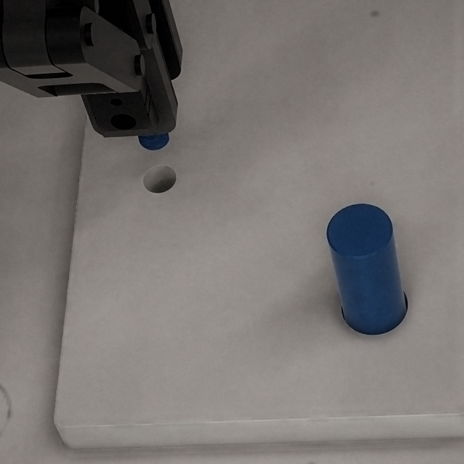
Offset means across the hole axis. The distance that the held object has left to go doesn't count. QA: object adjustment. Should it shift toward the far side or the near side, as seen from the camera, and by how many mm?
Near side, 5.8 mm
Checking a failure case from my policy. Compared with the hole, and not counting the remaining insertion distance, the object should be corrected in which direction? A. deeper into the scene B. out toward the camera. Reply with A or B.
B
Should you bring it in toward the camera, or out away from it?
In toward the camera
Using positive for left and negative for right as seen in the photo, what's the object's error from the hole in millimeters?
-2.0 mm
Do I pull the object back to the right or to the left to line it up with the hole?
left
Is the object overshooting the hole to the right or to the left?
right
